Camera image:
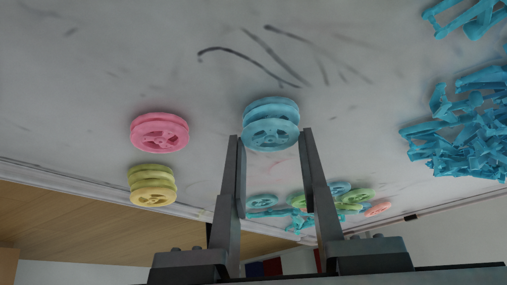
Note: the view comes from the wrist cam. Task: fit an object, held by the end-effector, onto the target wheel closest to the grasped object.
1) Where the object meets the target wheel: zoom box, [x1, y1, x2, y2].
[210, 70, 330, 190]
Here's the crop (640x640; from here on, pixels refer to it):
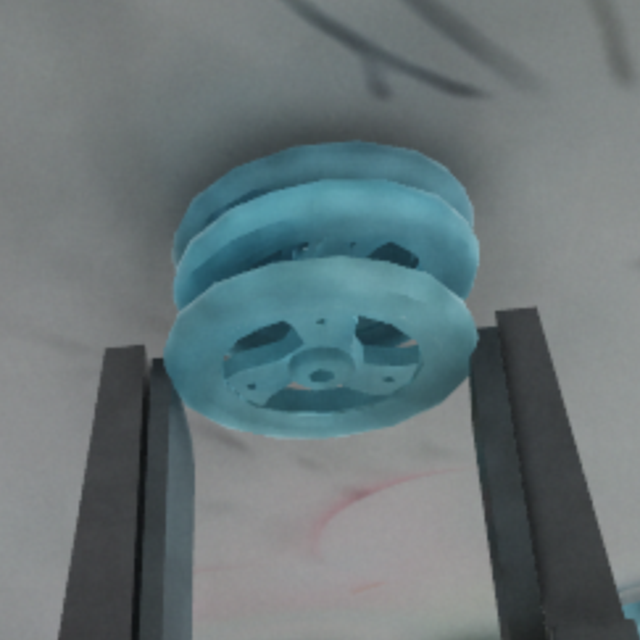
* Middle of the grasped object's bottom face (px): [318, 332]
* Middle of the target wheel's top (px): [329, 299]
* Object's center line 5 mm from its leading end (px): [322, 376]
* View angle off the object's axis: 59°
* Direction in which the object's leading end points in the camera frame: [-0.04, -0.87, 0.49]
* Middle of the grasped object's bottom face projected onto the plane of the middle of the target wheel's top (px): [314, 304]
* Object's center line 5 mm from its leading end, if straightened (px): [325, 376]

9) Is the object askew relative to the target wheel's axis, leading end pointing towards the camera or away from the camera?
Away

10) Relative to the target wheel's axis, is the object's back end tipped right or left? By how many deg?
Left, 4°

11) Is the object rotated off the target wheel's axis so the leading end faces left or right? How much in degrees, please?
Right, 4°
